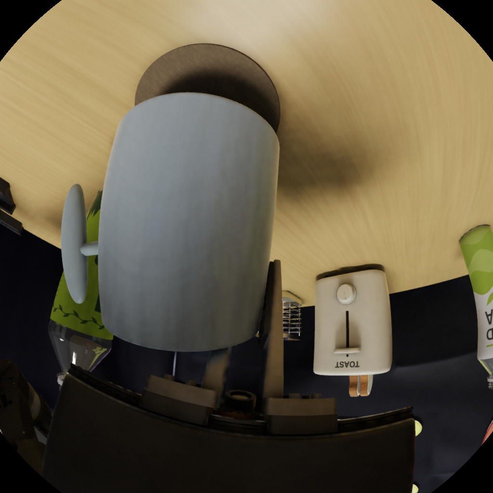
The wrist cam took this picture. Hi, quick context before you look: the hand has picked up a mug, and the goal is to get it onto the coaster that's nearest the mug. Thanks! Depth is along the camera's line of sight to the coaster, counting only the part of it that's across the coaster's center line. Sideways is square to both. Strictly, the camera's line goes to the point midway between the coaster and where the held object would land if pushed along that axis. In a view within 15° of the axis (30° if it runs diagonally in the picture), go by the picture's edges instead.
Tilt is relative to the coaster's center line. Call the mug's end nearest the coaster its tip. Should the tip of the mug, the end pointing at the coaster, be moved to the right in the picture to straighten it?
Yes

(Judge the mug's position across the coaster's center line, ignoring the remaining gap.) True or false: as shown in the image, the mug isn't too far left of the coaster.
True

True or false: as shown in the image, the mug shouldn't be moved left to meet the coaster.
False

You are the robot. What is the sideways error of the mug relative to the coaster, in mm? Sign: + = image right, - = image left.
+5.6 mm

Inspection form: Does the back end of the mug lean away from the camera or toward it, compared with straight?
The back end leans 19° away from the camera.

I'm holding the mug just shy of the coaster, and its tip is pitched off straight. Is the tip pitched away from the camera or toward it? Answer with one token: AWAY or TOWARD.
TOWARD
